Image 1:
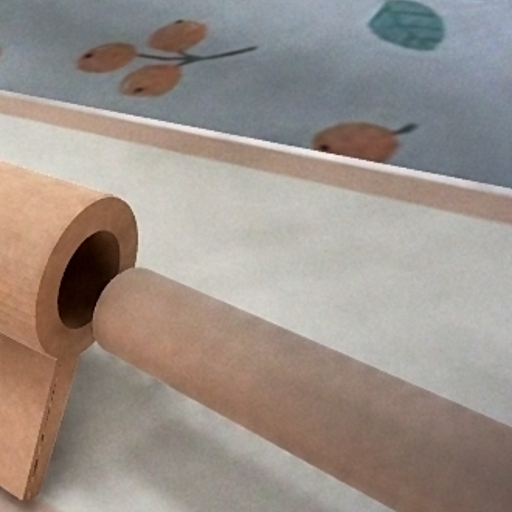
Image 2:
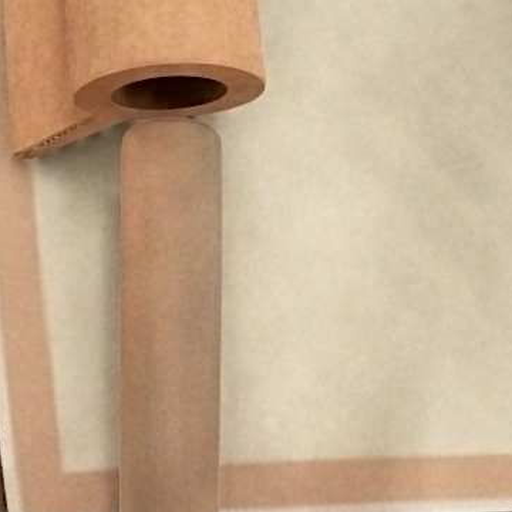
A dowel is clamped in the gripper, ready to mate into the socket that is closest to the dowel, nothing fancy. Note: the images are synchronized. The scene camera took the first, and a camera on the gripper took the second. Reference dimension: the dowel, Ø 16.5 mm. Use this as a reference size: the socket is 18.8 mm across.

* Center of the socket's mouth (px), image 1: (90, 280)
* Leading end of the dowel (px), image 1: (109, 302)
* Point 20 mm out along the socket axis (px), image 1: (188, 320)
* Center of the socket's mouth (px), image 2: (169, 93)
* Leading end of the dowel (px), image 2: (172, 120)
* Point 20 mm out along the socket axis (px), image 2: (178, 210)
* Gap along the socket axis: 3.5 mm
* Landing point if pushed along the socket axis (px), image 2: (170, 101)
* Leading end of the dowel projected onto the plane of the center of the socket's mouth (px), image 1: (94, 295)
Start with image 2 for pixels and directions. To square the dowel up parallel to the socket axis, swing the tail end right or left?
Right
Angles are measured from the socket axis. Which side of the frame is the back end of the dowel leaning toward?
Left
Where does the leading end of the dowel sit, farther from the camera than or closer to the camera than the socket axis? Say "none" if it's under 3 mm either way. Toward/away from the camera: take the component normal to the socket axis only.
Farther
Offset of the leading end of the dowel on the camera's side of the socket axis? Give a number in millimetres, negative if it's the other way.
-4.3
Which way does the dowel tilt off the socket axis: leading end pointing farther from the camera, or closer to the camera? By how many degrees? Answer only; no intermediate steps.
1 deg farther
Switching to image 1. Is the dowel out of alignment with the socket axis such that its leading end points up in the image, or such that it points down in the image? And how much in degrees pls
3 deg up
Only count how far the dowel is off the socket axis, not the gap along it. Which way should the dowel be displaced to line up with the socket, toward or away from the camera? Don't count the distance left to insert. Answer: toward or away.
toward
